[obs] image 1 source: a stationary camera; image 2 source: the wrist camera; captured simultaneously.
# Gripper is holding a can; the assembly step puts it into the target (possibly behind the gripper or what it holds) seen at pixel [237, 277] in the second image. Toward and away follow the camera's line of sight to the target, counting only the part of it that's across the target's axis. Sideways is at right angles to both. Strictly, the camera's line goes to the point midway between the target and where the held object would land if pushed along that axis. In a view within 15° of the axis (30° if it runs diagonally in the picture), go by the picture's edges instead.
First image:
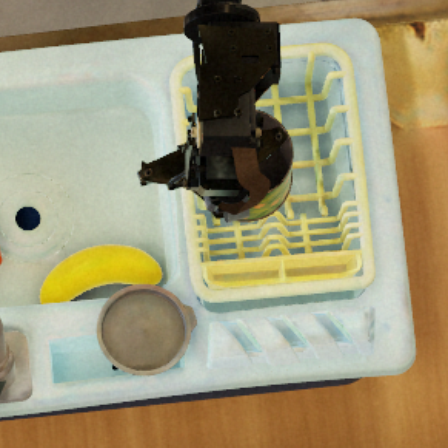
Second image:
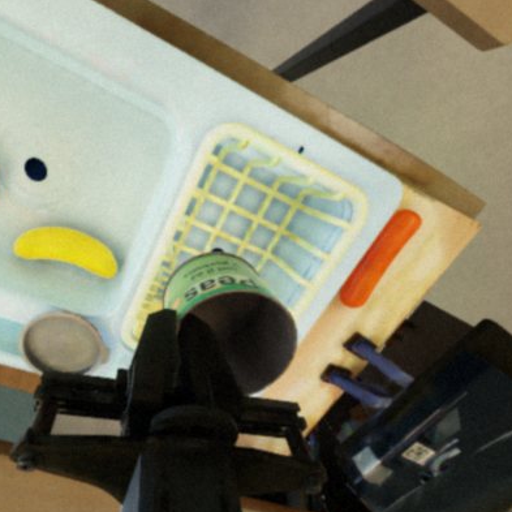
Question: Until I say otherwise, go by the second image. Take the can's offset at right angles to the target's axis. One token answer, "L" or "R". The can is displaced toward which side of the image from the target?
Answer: L
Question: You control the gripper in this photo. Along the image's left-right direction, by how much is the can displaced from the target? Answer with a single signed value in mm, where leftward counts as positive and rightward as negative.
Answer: +23 mm
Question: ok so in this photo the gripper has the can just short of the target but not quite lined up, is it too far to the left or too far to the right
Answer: too far to the left
